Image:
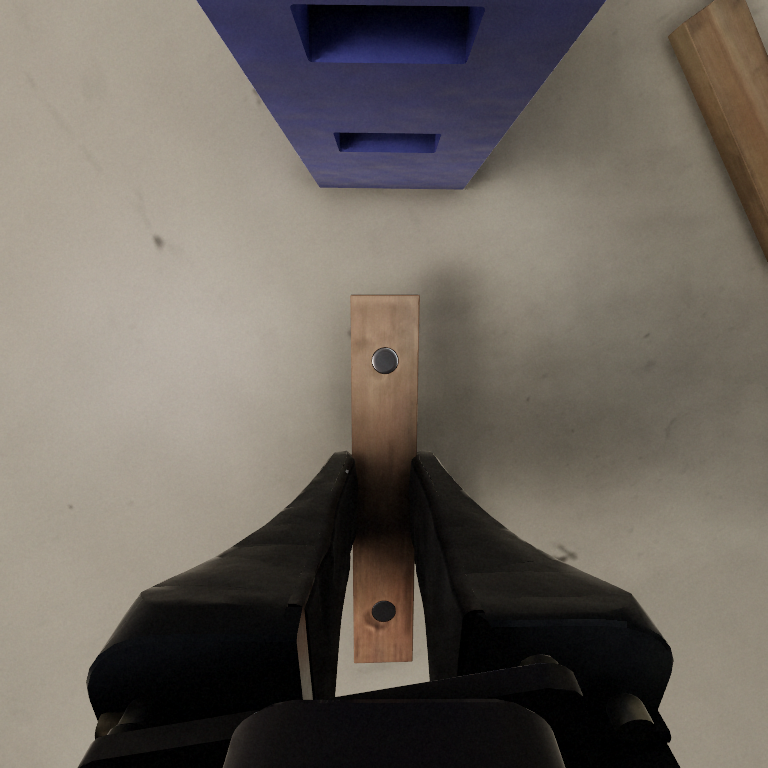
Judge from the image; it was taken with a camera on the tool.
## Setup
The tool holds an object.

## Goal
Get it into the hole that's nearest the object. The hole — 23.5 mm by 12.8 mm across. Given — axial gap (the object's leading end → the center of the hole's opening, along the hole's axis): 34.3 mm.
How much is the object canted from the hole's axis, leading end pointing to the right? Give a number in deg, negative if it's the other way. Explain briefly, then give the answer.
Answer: Leading end at (384, 295)
50 mm back along its center line: (384, 474)
If it were straight, that would be at (382, 471)
The difference has a component of 2.7 px to the right
At about 3.48 px/mm, that's 2.7 / 3.48 = 0.8 mm
Its rear end leans asin(0.8 / 50) = 1° that way, so its leading end points to the left
So: -1

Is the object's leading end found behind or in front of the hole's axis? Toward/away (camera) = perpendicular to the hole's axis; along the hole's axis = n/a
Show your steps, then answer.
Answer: Leading end at (384, 295), hole at (387, 143)
Gap along the axis ≈ 34.3 mm
Pushed straight in, it lands at (386, 151)
Its miss has a component of 8.0 px away from the viewer
Scale that way ≈ 1.42 px/mm
Offset = 8.0 / 1.42 = 5.6 mm
So: Behind

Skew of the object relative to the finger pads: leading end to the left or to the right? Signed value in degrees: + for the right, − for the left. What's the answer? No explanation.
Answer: -1

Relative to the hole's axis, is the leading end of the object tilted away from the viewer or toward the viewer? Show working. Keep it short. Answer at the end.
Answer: Leading end at (384, 295)
50 mm back along its center line: (384, 474)
If it were straight, that would be at (382, 471)
The difference has a component of 3.5 px toward the viewer
At about 1.51 px/mm, that's 3.5 / 1.51 = 2.3 mm
Its rear end leans asin(2.3 / 50) = 3° that way, so its leading end points away from the viewer
So: Away

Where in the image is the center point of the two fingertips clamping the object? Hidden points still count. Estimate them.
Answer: (383, 476)

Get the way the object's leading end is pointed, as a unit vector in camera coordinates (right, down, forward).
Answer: [0.00, -0.98, -0.18]
